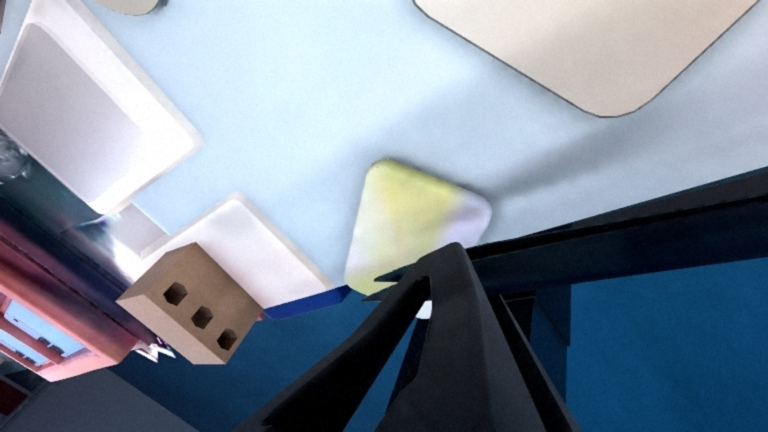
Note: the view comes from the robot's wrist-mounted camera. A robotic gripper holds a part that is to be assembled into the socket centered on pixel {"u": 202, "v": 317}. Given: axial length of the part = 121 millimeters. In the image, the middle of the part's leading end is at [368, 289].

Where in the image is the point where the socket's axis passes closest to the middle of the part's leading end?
[397, 291]

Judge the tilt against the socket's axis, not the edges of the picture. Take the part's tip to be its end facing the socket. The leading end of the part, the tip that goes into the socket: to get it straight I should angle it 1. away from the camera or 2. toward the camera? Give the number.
2

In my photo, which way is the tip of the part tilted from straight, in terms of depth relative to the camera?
Away from the camera

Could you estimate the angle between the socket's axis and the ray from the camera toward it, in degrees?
28

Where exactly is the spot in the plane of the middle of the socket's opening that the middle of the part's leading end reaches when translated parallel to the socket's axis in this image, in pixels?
[173, 318]

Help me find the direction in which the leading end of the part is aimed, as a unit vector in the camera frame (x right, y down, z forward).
[-0.64, 0.24, 0.73]

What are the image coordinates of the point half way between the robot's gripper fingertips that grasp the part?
[456, 270]

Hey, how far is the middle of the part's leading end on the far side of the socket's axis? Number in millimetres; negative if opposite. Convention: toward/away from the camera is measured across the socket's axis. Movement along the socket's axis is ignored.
-17.5

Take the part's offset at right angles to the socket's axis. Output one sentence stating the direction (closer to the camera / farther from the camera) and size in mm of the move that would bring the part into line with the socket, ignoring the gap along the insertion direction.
Move it 17.5 mm farther from the camera.

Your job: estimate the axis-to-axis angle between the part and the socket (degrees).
12
